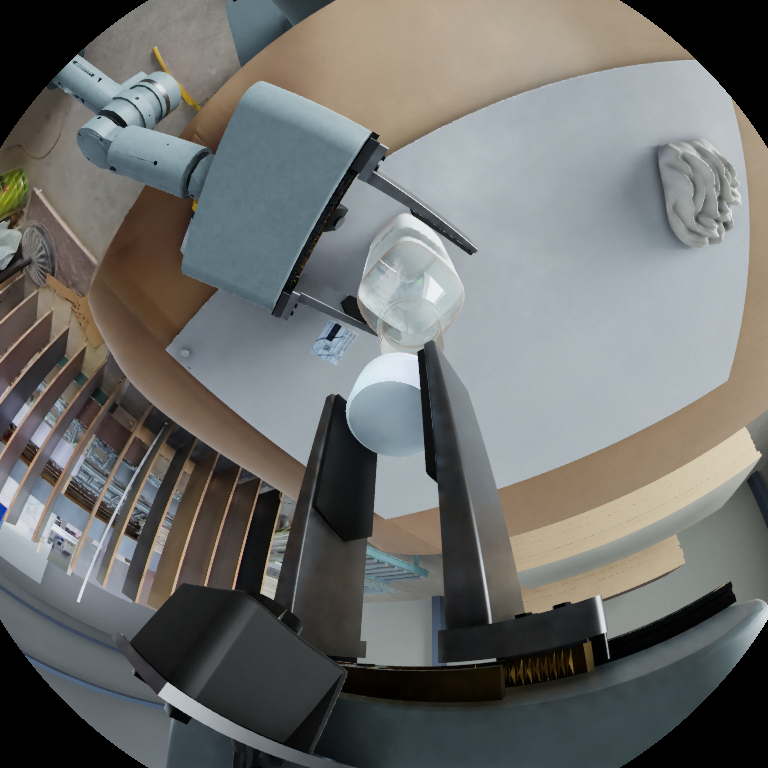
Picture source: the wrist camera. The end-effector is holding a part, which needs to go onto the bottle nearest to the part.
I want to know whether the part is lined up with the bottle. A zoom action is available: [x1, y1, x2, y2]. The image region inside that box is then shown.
[290, 280, 510, 500]
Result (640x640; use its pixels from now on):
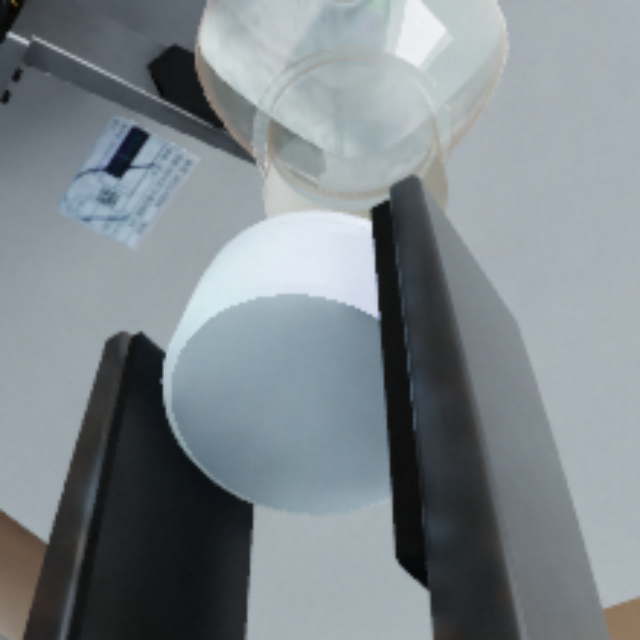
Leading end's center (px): (322, 329)
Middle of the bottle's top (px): (356, 197)
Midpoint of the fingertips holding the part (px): (309, 335)
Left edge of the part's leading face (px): (197, 325)
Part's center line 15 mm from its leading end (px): (308, 388)
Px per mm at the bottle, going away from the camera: 4.6
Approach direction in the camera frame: [0.04, -0.67, 0.74]
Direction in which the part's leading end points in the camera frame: [0.17, -0.49, 0.86]
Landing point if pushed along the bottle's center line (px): (321, 184)
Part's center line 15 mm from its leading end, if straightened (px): (322, 407)
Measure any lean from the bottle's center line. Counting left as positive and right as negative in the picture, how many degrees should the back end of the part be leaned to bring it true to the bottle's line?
-6.7°
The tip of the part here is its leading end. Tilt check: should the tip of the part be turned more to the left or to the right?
left
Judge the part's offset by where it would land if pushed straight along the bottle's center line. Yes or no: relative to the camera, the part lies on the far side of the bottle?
No
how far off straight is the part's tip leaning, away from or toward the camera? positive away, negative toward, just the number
+12.8°
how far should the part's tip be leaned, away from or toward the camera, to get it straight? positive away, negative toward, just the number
-12.8°
